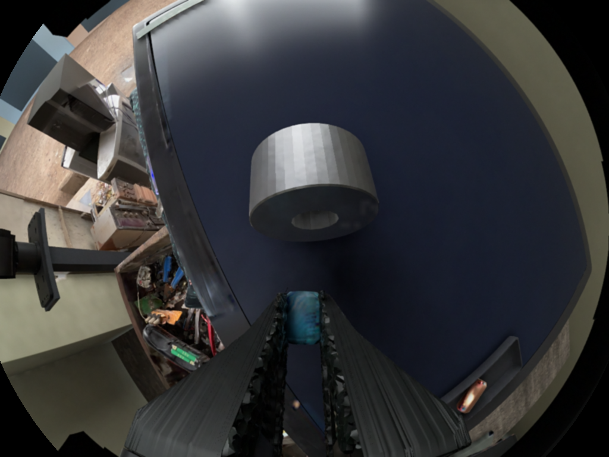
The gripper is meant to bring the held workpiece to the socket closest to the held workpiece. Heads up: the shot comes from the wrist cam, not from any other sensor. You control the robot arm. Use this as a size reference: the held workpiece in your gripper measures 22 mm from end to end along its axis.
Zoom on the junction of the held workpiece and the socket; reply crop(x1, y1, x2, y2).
crop(160, 140, 380, 360)
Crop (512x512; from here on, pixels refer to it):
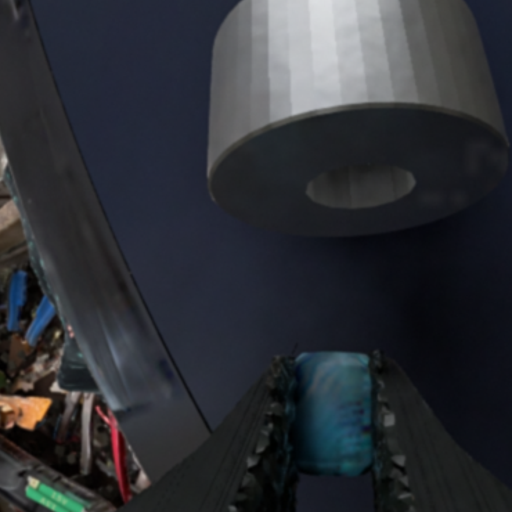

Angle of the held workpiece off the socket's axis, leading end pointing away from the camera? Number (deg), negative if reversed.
0

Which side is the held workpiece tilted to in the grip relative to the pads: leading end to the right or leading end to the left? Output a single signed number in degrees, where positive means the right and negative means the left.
+1

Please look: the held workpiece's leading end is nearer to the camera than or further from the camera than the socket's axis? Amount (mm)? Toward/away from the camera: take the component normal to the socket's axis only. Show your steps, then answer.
Leading end at (334, 355), socket at (361, 188)
Gap along the axis ≈ 30.0 mm
Pushed straight in, it lands at (322, 205)
Its miss has a component of 14.2 px further from the camera
Scale that way ≈ 1.98 px/mm
Offset = 14.2 / 1.98 = 7.2 mm
Answer: Further, 7.2 mm
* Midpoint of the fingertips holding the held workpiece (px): (334, 380)
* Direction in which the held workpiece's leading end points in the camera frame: [0.01, -0.93, 0.37]
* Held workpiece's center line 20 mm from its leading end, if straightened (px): (342, 461)
